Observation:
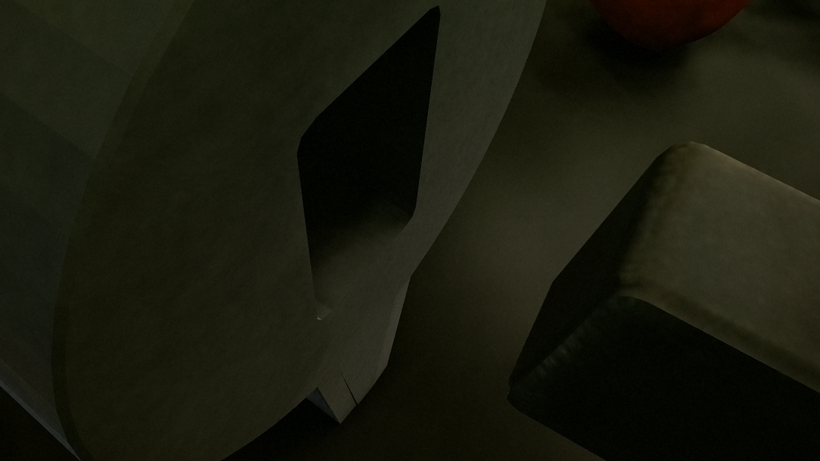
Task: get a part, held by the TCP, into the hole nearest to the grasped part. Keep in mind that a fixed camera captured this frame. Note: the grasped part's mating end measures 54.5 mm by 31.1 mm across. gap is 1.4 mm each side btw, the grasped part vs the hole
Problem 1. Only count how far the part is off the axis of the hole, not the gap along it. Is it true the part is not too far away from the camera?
No
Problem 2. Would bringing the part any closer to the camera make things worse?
No
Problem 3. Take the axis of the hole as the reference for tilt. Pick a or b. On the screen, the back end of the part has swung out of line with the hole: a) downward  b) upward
b
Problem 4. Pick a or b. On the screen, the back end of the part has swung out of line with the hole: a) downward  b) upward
b
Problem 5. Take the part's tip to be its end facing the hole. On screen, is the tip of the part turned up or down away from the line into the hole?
down
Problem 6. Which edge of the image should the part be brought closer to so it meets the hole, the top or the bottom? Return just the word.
bottom
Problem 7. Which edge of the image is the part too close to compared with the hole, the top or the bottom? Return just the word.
top
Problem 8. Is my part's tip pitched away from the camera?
No.
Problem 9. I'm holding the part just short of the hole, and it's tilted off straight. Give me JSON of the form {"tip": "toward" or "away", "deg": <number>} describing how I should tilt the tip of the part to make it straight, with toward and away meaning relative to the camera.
{"tip": "away", "deg": 10}
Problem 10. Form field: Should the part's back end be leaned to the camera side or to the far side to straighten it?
The back end should be leaned 10° to the camera side.
